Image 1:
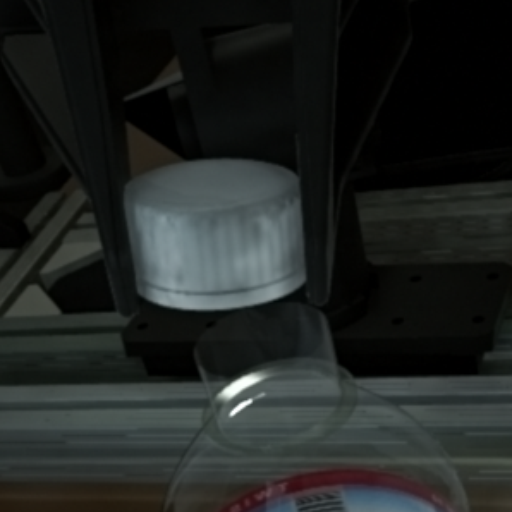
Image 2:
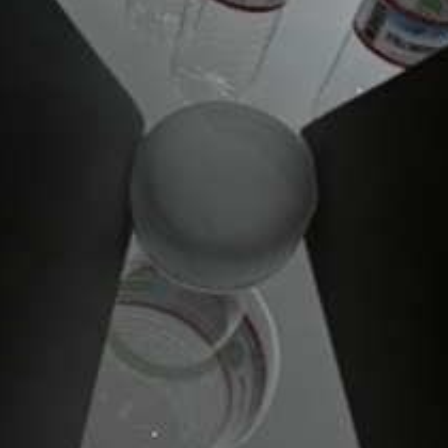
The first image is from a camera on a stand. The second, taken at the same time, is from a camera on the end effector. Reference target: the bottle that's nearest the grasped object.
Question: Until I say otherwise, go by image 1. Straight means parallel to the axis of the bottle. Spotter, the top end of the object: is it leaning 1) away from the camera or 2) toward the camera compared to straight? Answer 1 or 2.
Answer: 1

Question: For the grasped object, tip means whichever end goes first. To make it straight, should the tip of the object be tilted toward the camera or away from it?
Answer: The tip should be tilted 5° away from the camera.

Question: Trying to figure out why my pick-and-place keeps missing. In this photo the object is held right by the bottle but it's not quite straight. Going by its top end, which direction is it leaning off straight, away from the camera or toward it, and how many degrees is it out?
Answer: Away from the camera, 5°

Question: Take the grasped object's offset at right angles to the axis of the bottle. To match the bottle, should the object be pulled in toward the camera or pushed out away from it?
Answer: Pushed out

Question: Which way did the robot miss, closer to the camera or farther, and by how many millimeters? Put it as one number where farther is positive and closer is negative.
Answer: -7 mm

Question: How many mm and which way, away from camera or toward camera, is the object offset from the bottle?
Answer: 7 mm toward the camera.

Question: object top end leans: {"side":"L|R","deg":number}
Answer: {"side":"R","deg":10}

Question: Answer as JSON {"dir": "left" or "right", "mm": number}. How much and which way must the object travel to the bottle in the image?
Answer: {"dir": "right", "mm": 3}
